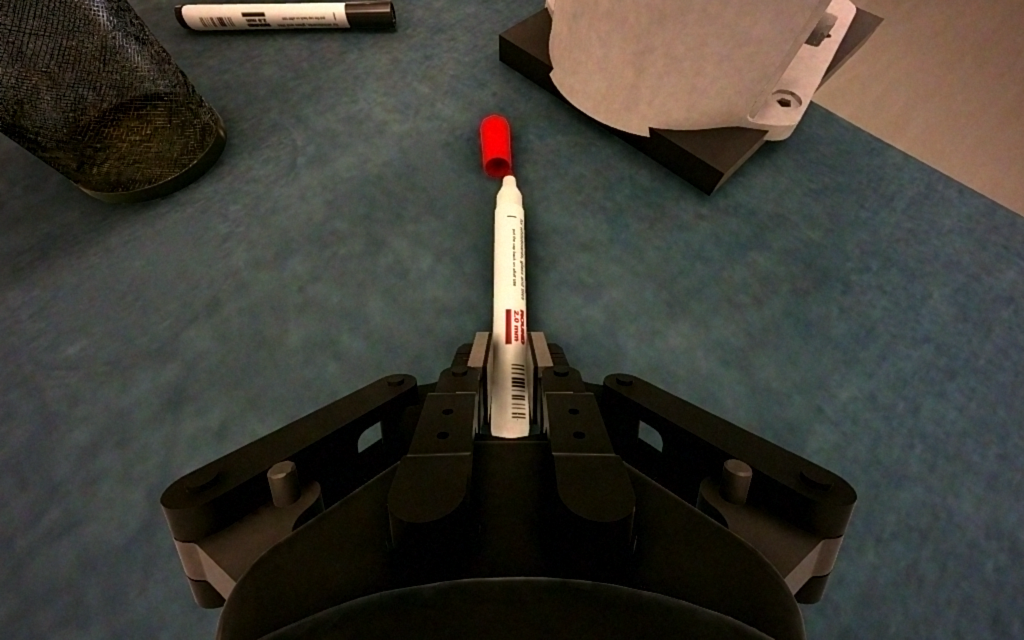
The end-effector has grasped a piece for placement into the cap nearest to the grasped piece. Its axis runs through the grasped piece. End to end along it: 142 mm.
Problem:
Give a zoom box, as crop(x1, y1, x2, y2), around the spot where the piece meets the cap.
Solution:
crop(460, 90, 590, 220)
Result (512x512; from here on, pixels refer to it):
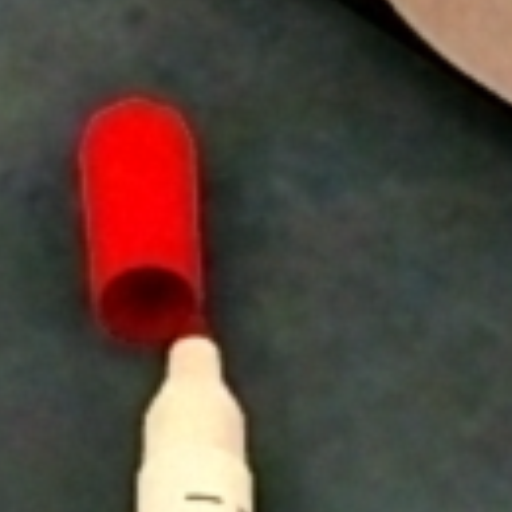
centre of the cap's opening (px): [148, 305]
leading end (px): [194, 319]
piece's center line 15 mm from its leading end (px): [194, 410]
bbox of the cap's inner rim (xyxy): [101, 267, 194, 341]
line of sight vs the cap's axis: 43°
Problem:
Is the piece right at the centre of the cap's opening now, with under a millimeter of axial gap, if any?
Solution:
no
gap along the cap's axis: 11.2 mm
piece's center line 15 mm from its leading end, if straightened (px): [201, 405]
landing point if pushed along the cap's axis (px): [188, 258]
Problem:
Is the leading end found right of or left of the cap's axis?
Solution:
right
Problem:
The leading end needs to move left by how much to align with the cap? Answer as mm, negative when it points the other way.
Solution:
6.2
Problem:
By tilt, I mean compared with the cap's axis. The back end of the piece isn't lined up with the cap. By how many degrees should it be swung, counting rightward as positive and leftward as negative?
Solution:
+4°
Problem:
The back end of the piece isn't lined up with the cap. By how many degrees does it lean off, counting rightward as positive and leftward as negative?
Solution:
-4°
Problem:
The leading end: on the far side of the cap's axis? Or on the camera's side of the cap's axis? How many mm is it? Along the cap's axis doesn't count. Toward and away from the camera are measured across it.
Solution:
7.6 mm to the camera's side
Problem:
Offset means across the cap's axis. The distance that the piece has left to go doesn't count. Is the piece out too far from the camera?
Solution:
No
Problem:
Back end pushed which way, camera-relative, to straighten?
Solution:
Toward the camera.
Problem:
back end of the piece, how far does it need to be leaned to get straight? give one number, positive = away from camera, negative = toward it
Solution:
-3°
